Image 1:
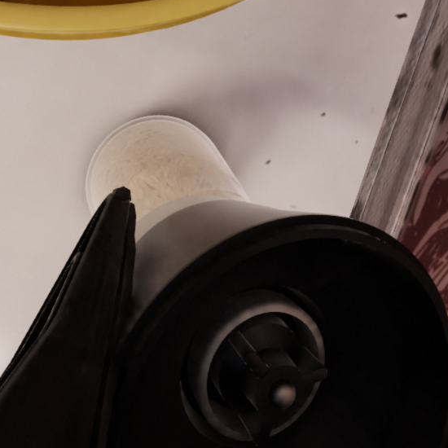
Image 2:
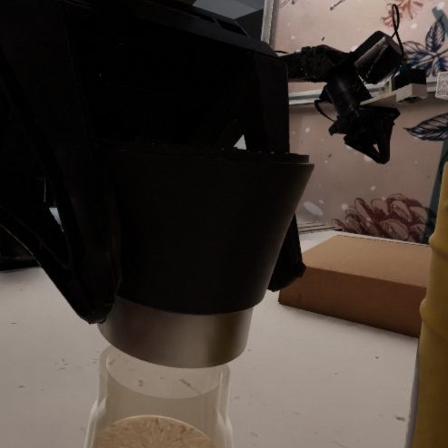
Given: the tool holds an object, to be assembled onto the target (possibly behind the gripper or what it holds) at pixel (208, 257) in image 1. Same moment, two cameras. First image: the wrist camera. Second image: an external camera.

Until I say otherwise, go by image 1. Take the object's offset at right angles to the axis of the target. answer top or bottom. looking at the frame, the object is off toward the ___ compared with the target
bottom

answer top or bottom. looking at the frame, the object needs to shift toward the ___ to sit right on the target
top

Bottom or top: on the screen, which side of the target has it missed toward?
bottom

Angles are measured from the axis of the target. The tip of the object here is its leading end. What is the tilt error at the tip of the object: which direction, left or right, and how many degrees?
Left, 2°

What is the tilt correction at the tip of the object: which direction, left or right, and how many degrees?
Right, 2°

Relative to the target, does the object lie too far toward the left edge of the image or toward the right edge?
It lies too far toward the left edge.

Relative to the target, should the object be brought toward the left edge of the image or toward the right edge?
It should be brought toward the right edge.

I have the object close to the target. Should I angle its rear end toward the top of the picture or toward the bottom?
Bottom
